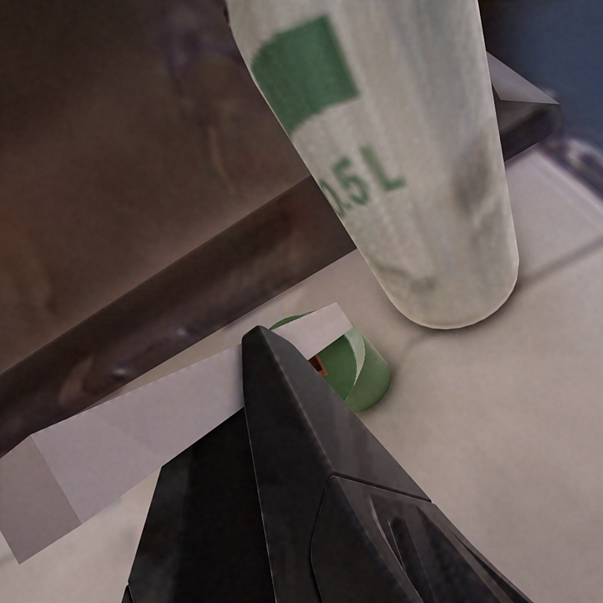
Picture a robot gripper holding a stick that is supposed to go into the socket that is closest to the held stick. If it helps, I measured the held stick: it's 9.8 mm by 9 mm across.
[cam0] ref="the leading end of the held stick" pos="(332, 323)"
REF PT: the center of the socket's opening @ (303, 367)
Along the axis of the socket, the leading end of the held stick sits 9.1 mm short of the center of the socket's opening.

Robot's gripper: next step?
Swing the stick's back end 8° right and 5° up in the image, pivoting on its leading end. Roll it 6° clockwise, as seen from its back end. Move the stick 10.5 mm left and 15.3 mm down in the image. Then guide it straight in.
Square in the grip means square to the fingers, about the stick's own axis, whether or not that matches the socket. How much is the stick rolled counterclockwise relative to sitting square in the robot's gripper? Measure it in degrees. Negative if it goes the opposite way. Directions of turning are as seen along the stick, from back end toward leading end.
0
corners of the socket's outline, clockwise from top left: (283, 361), (310, 347), (324, 373), (297, 387)
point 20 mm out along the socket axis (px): (290, 378)
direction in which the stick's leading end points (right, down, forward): [0.33, -0.11, 0.94]
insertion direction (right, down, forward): [0.20, -0.02, 0.98]
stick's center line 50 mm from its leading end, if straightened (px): (297, 340)
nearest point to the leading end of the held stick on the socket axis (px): (298, 372)
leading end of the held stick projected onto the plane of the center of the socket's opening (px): (335, 321)
